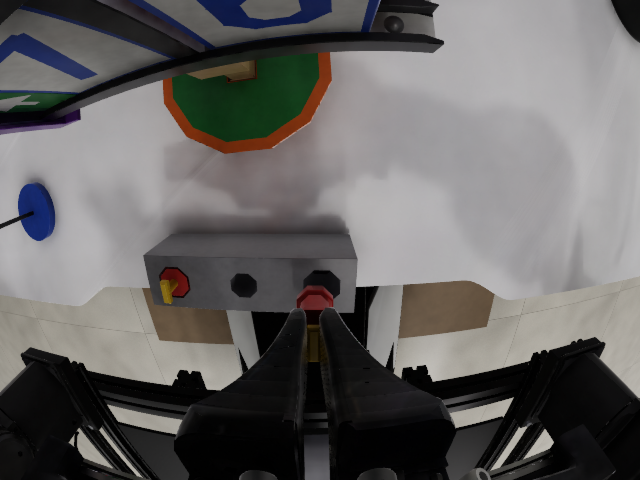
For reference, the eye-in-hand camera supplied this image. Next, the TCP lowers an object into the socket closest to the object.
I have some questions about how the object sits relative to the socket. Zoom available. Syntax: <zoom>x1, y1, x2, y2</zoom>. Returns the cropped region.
<zoom>220, 260, 410, 450</zoom>
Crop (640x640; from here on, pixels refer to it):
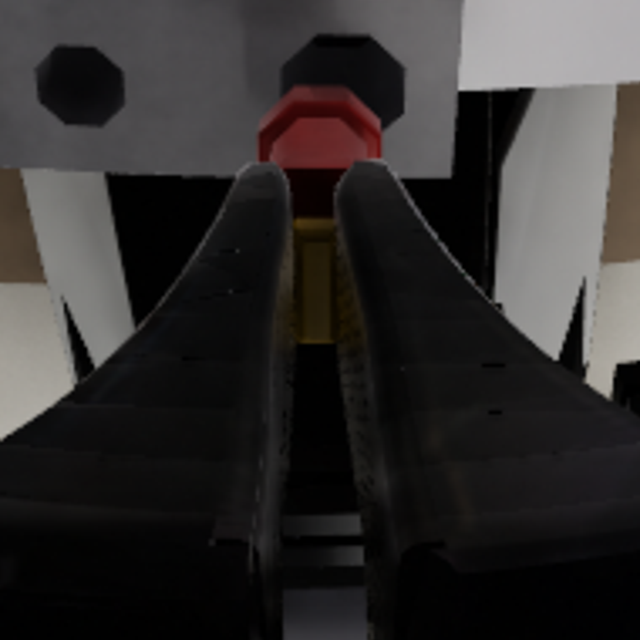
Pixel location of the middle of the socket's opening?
x=342, y=91
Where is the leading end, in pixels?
x=319, y=141
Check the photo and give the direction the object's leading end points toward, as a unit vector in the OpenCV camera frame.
[-0.01, -0.11, 0.99]
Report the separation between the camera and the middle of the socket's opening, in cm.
17.6 cm
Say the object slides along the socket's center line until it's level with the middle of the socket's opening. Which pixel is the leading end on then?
x=320, y=100
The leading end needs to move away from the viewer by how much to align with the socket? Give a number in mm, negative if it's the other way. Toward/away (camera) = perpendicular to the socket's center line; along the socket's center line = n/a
-2
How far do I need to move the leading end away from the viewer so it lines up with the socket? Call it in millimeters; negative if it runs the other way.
-2
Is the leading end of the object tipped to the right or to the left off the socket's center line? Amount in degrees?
left, 0.1°
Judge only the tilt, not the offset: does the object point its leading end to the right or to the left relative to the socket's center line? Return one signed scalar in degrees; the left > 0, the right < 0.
0.1
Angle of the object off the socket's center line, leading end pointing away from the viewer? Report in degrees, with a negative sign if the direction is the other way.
13.1
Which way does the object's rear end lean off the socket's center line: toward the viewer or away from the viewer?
toward
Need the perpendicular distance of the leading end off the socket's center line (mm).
4 mm
